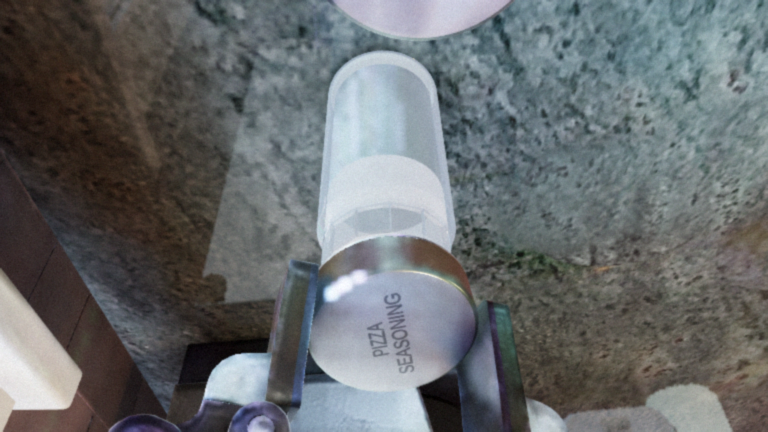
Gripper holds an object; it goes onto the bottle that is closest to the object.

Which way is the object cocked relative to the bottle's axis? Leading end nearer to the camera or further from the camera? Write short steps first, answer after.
If it were straight, the object would be seen about 56° from end-on
It's seen about 42° from end-on
Its tail end leans 56 - 42 = 14° nearer to the camera, so its leading end points further from the camera
Final answer: Further

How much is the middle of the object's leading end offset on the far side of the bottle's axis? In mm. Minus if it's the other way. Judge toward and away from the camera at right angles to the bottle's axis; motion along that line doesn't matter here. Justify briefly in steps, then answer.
Leading end at [388, 299], bottle at [387, 272]
Gap along the axis ≈ 10.9 mm
Pushed straight on, it lands at [387, 268]
Its miss has a component of 4.6 px nearer to the camera
Scale that way ≈ 2.1 px/mm
Offset = 4.6 / 2.1 = 2.2 mm
Final answer: -2.2

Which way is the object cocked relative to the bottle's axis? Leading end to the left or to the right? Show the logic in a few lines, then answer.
Leading end at [388, 299]
10 mm back along its center line: [392, 325]
If it were straight, that would be at [389, 331]
The difference has a component of 3.0 px to the right
At about 3.82 px/mm, that's 3.0 / 3.82 = 0.8 mm
Its tail end leans asin(0.8 / 10) = 5° that way, so its leading end points to the left
Final answer: Left
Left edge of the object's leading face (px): [307, 305]
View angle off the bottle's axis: 53°
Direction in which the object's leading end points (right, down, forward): [-0.09, -0.55, 0.83]
